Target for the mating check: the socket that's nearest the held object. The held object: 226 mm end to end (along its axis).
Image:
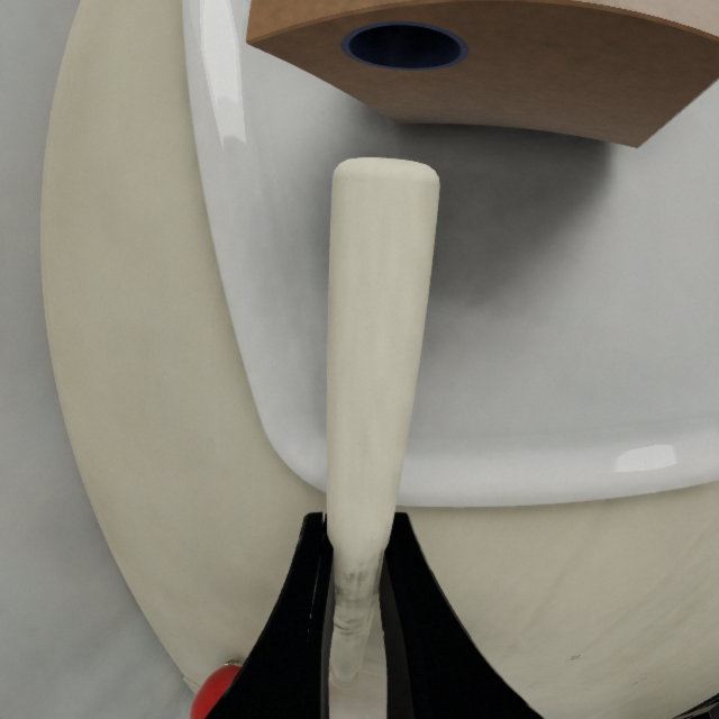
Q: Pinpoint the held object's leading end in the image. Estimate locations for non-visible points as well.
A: (387, 160)
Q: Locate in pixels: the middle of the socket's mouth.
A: (404, 49)
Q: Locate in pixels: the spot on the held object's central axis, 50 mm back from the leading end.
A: (365, 457)
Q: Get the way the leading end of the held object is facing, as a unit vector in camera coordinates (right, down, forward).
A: [0.05, -0.89, -0.45]
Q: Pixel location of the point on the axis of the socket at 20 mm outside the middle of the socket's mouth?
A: (399, 173)
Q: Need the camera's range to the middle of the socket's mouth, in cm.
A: 6.0 cm
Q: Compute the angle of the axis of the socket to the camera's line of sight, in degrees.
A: 64°
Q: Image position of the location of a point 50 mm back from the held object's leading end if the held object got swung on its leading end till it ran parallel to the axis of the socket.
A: (367, 471)
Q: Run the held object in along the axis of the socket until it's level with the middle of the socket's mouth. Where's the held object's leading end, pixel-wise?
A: (392, 39)
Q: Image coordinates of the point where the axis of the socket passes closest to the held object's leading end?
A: (399, 164)
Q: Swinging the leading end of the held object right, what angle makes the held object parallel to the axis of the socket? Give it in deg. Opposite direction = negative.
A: -1
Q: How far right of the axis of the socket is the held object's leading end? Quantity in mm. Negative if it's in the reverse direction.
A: -1.7
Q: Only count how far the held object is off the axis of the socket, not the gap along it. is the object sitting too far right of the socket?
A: no
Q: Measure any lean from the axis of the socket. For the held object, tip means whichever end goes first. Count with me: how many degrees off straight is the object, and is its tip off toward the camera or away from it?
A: 4 degrees, toward the camera.
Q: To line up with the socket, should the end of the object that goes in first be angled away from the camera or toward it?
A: away
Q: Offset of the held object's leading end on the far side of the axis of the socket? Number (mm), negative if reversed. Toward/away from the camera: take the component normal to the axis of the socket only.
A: -2.9
